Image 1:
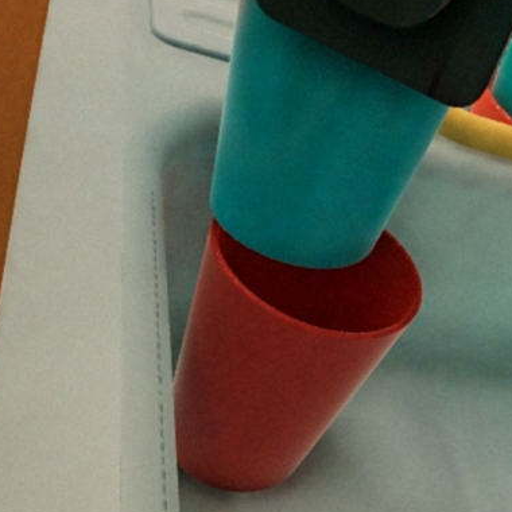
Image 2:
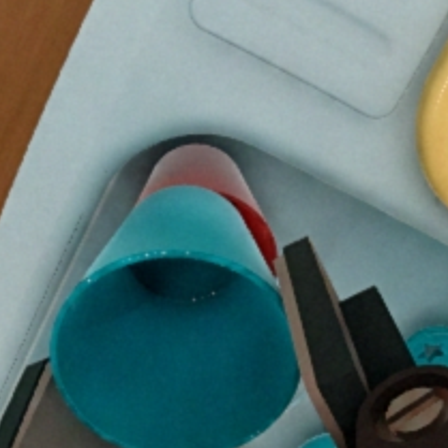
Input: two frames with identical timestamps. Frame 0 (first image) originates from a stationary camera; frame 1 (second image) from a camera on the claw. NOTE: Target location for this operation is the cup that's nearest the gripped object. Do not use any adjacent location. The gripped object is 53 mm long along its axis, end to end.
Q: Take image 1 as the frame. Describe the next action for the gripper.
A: Tilt the gripped object's rear end 4.7 degrees to the right and 2.8 degrees nearer to the camera, pivoting on its leading end. Move the gripped object 7.6 mm to the right and 2.4 mm nearer to the camera. Then push it straight in.
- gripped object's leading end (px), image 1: [295, 217]
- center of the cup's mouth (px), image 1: [323, 255]
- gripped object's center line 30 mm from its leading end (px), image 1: [344, 73]
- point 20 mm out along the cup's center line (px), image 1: [364, 171]
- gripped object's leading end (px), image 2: [184, 245]
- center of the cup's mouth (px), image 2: [196, 265]
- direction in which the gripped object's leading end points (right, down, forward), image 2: [0.05, -0.26, 0.96]
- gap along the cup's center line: 3.5 mm
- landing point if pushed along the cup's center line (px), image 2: [185, 239]
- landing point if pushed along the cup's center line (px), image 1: [288, 232]

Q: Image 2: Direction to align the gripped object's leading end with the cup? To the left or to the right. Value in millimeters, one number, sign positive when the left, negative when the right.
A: -2.9

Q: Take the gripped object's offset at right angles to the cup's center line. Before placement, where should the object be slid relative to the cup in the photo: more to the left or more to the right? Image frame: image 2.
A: It should be slid more to the right.
